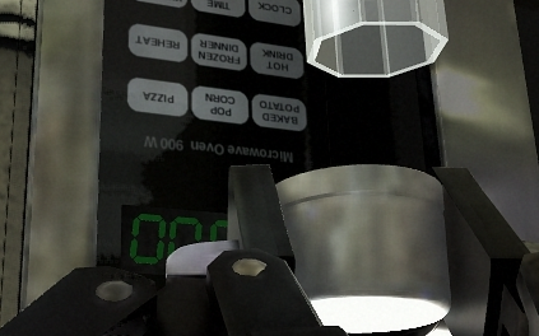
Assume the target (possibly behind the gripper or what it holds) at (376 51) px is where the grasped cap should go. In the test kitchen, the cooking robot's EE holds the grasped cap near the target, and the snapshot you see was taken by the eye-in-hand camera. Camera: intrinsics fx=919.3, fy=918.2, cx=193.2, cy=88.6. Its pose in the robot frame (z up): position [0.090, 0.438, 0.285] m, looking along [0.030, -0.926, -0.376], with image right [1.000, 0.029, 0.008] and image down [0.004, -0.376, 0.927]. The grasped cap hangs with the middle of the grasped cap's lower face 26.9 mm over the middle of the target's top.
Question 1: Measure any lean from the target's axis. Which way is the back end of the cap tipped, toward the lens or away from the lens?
Toward the lens
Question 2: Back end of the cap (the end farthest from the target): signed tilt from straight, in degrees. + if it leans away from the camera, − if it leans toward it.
-4°
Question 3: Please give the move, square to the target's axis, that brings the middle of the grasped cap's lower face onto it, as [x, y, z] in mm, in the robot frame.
[5.9, 3.1, 0.0]
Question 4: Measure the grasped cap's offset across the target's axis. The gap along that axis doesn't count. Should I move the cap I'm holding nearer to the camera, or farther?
I should move it nearer.
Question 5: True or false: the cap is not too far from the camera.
False
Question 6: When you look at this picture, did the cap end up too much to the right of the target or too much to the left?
left
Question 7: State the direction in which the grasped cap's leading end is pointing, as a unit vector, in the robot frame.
[0.01, -0.07, -1.00]
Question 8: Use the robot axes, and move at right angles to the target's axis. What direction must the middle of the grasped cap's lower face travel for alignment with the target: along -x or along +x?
+x
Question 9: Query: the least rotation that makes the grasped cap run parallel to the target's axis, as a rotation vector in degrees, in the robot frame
[4, 1, 0]
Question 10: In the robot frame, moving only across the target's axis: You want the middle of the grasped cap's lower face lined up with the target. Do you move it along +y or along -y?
+y
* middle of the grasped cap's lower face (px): (352,195)
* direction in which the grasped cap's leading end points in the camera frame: [0.00, -0.90, 0.44]
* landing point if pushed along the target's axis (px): (341,58)
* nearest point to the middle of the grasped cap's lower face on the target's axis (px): (388,190)
